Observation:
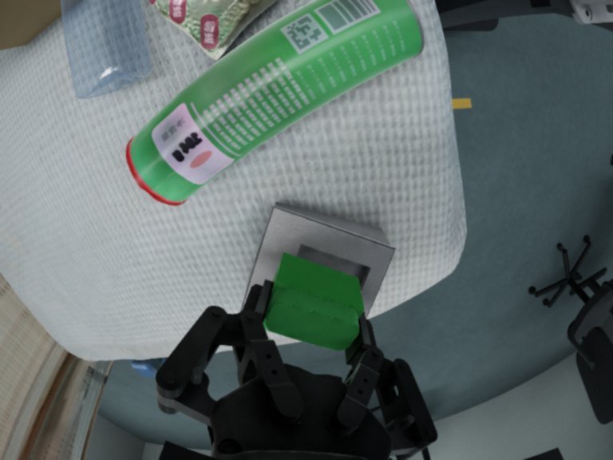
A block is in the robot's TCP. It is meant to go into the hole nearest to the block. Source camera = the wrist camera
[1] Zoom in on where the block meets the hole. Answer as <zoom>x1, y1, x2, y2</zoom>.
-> <zoom>170, 180, 410, 420</zoom>
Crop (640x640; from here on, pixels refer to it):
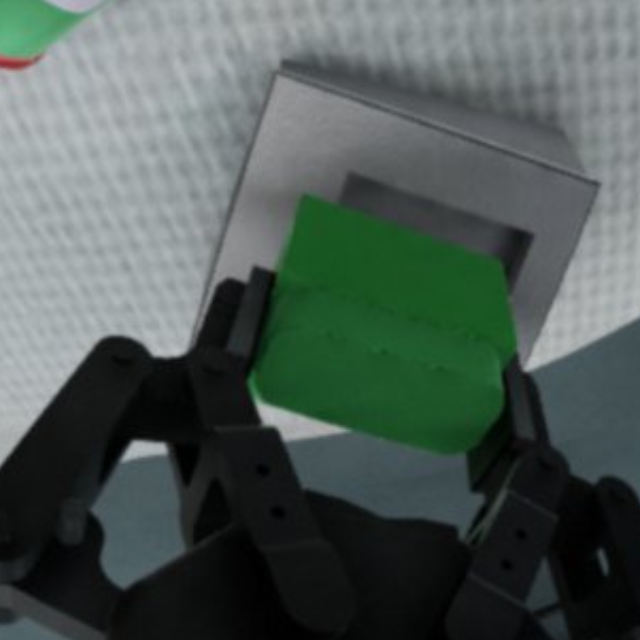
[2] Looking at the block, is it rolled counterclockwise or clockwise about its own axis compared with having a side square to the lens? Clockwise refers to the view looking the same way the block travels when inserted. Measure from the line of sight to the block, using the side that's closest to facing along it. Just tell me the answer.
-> Clockwise
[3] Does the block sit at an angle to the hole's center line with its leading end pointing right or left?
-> Right
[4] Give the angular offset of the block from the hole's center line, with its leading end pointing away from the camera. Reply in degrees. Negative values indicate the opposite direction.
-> -16
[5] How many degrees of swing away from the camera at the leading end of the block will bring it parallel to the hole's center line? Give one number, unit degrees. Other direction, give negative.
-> +16
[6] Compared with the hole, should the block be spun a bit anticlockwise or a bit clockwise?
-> anticlockwise
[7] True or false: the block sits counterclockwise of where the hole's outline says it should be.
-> False.
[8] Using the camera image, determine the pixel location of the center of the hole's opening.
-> [410, 290]
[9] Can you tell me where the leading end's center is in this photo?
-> [368, 305]
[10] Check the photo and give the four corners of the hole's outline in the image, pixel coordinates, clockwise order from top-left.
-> [348, 170], [535, 234], [467, 396], [289, 340]
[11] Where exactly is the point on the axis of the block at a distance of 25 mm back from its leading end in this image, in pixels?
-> [364, 359]
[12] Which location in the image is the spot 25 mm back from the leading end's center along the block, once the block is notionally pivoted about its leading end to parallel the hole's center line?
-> [367, 337]
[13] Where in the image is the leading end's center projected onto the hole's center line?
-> [412, 305]
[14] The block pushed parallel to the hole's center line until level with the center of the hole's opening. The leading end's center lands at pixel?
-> [369, 290]
